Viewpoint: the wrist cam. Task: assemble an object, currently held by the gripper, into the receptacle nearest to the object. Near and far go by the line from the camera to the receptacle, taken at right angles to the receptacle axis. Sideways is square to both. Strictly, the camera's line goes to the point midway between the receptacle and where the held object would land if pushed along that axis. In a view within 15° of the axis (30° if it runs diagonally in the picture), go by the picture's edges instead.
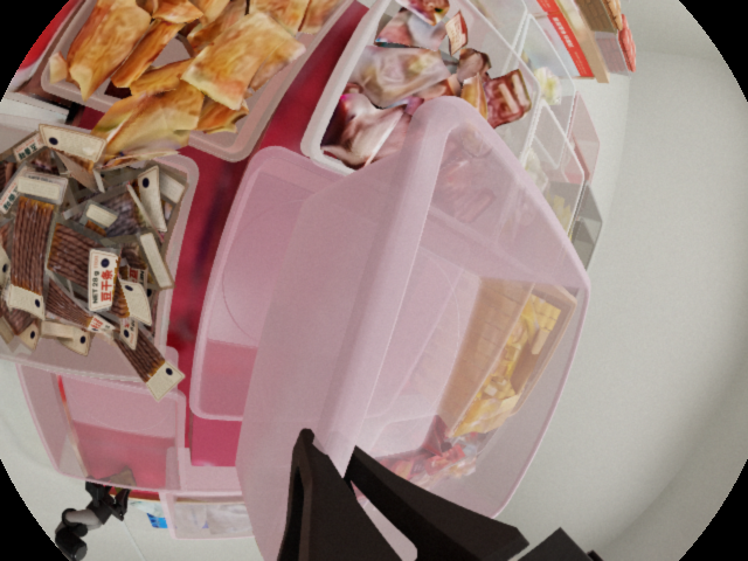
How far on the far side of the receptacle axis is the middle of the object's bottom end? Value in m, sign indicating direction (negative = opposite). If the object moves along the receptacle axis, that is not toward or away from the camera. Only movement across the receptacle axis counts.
0.020

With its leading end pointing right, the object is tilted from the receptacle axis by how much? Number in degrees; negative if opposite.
-10

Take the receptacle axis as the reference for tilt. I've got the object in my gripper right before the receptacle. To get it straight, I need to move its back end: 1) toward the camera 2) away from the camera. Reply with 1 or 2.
2

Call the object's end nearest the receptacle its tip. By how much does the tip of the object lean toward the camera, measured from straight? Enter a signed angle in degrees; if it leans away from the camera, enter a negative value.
-7°

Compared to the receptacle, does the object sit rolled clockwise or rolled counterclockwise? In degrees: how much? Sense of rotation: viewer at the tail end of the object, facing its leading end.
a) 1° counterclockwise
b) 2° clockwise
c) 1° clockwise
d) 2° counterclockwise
b

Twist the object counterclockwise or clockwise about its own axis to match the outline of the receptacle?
Counterclockwise
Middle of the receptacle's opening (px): [342, 328]
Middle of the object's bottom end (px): [381, 365]
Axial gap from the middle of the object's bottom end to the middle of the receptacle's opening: 0.062 m
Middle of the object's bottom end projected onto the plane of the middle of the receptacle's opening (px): [353, 334]
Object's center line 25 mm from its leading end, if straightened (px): [395, 379]
